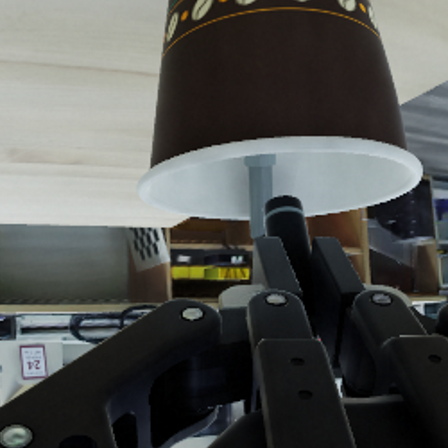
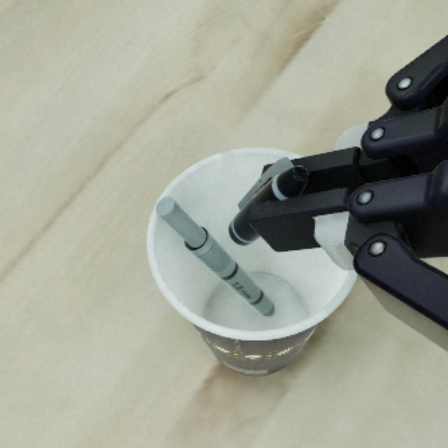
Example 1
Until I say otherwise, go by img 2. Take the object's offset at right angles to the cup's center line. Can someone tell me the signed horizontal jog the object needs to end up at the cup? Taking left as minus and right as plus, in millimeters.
+4.4 mm
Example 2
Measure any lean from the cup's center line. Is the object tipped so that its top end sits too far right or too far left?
right
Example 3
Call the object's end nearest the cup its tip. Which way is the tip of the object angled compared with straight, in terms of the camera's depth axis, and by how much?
Away from the camera, 7°
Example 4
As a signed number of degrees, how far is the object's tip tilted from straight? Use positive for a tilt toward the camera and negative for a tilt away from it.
-7°
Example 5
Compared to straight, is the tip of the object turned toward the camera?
No
